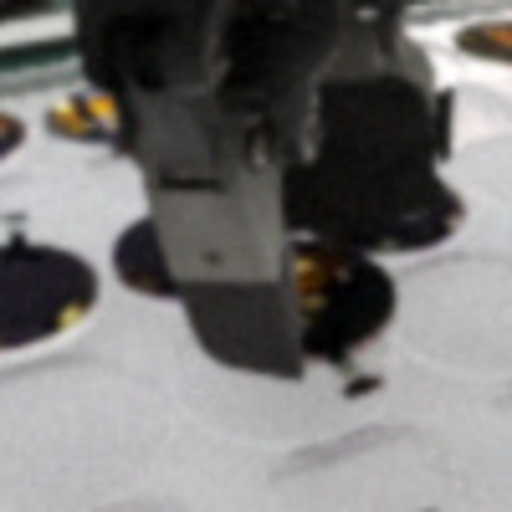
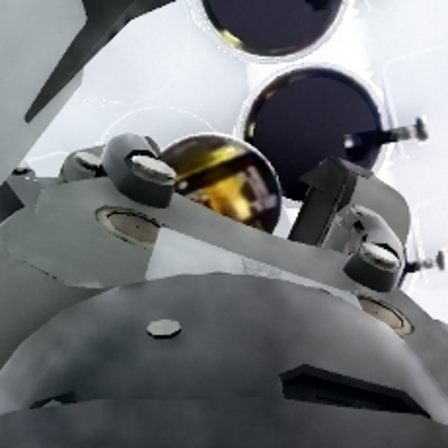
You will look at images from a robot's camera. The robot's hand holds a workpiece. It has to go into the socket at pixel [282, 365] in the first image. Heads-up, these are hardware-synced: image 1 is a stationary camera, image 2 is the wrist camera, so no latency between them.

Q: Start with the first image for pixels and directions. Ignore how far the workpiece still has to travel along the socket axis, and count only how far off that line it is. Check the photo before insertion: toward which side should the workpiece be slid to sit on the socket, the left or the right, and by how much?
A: The left, 3.3 mm

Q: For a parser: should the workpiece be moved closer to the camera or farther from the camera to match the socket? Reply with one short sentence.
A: It should be moved closer to the camera.
